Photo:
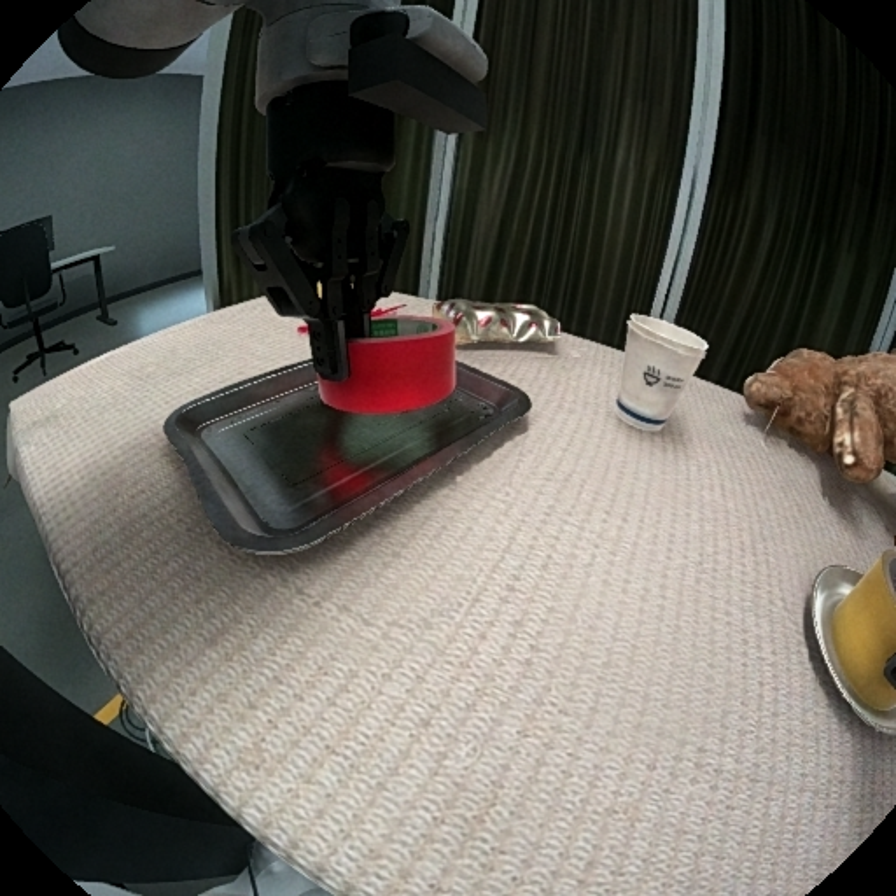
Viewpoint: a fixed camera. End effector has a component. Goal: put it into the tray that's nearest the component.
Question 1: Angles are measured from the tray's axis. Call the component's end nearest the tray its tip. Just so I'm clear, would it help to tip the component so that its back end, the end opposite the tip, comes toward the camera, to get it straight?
Yes
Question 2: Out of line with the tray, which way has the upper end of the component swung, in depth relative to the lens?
Away from the lens
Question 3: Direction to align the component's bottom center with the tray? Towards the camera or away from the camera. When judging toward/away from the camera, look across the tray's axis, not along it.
towards
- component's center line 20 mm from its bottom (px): (385, 359)
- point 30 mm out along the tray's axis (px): (350, 366)
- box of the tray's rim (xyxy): [170, 340, 530, 552]
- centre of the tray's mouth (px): (351, 404)
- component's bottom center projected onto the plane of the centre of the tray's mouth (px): (386, 397)
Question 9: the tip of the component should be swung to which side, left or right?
left
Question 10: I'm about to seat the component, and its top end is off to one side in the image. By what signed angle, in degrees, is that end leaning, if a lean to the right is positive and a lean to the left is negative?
-5°
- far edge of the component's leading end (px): (385, 365)
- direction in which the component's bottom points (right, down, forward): [0.00, 0.87, 0.50]
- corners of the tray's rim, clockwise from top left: (170, 415), (393, 340), (530, 399), (264, 552)
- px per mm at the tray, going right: 1.4
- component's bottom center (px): (387, 385)
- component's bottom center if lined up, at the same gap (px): (351, 391)
